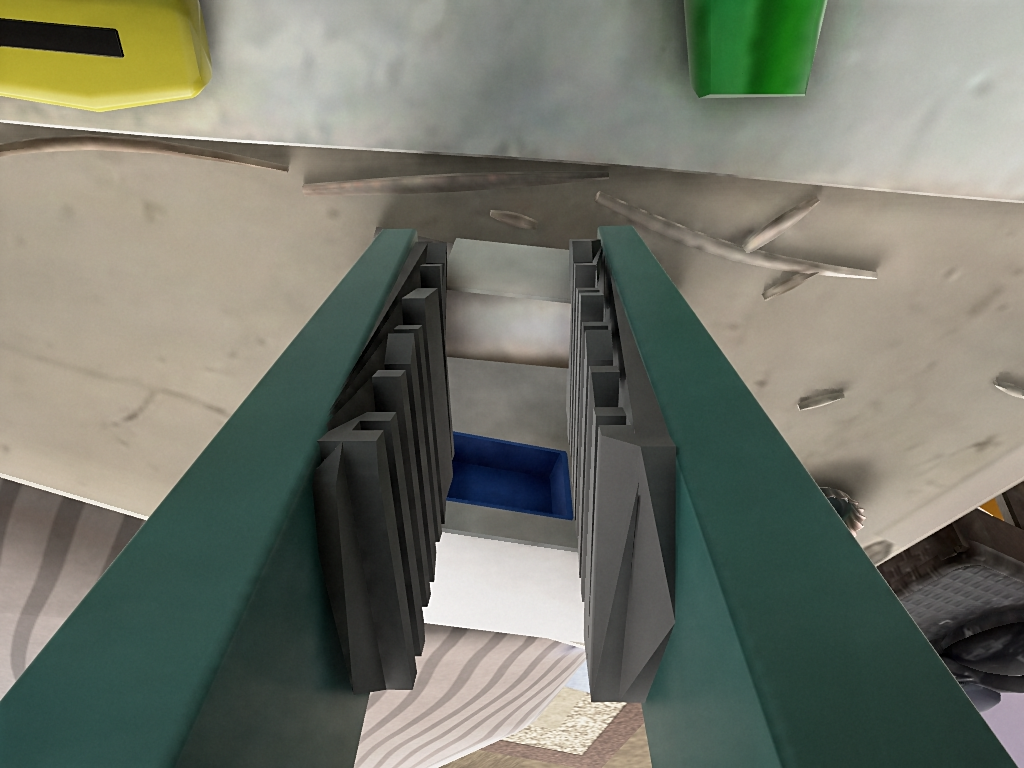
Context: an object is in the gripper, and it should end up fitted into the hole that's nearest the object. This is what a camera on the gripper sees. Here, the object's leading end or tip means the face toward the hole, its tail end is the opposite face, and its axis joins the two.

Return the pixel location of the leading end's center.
(513, 335)
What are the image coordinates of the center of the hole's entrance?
(501, 472)
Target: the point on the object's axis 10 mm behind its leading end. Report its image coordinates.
(514, 268)
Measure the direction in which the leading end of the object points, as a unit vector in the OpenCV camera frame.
[-0.01, 0.73, 0.68]
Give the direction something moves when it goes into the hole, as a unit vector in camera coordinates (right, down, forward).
[-0.26, 0.72, 0.64]
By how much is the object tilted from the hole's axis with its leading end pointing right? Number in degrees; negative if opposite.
14
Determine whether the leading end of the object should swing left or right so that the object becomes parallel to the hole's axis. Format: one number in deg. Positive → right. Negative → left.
-14
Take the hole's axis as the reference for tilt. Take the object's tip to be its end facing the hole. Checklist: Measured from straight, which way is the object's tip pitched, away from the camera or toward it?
The tip is pitched 5° away from the camera.
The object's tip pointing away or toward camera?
away
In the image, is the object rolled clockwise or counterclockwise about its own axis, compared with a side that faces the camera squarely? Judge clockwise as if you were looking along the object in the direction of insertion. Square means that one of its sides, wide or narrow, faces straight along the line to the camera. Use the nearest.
Clockwise
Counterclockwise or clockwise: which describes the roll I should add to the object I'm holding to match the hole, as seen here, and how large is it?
Counterclockwise, 8°.
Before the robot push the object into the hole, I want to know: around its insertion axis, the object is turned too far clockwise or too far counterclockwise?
Too far clockwise
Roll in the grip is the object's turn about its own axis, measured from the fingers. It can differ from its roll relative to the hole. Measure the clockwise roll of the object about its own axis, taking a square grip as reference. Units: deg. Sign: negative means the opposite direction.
8
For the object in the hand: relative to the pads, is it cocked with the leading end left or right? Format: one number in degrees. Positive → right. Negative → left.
-2
